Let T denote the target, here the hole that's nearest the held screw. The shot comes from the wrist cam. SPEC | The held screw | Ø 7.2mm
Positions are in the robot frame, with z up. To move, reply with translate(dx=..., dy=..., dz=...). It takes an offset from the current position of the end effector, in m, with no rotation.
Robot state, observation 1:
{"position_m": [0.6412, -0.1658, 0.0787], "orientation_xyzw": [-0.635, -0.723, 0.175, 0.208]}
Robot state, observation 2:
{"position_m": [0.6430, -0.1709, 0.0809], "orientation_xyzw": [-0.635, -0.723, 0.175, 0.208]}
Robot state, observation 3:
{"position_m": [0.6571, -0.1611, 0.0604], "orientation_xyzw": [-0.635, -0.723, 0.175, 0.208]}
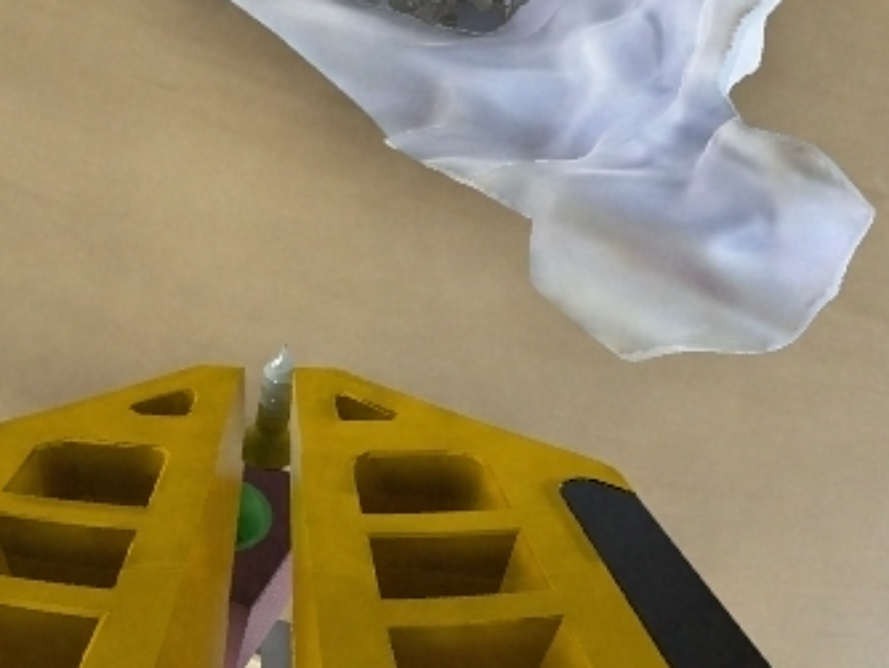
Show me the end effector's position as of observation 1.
[0.6412, -0.1658, 0.0787]
